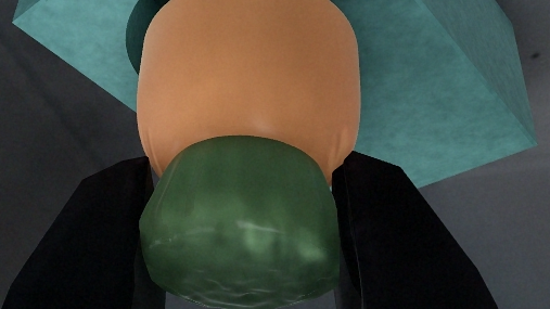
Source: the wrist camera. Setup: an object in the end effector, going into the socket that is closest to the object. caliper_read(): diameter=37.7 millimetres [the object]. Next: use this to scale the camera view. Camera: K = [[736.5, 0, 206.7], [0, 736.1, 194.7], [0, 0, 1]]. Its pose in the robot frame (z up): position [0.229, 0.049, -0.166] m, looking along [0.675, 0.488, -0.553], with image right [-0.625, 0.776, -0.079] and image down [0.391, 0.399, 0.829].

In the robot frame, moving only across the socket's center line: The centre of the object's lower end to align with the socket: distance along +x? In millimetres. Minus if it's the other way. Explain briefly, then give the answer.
Move right ≈ -2.9 mm, along [-0.62, 0.79, 0.00]
Move farther from the camera ≈ 4.3 mm, along [0.79, 0.62, 0.00]
x: -2.9 × -0.62 + 4.3 × 0.79 = 5.2 mm
Answer: 5.2
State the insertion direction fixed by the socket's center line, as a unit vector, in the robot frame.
[0.00, 0.00, -1.00]
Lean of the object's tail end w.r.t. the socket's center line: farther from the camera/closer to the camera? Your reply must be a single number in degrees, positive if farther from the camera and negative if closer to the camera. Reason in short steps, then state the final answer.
If it were straight, the object would be seen about 45° from end-on
It's seen about 49° from end-on
Its tail end leans 49 - 45 = 4° farther from the camera, so its leading end points closer to the camera
Answer: 4
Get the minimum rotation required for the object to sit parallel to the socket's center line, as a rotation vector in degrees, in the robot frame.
[3, -3, 0]
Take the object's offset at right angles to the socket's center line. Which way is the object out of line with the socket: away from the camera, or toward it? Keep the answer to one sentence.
It is out of line toward the camera.
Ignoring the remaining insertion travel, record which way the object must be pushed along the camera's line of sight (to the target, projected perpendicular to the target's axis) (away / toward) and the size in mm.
Away, 4.3 mm
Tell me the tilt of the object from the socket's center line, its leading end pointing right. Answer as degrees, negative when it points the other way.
-1
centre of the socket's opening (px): (235, 50)
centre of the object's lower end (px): (250, 53)
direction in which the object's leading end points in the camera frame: [0.07, -0.87, 0.49]
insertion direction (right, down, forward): [0.08, -0.83, 0.55]
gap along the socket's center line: 4.7 mm
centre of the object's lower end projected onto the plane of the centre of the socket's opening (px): (251, 34)
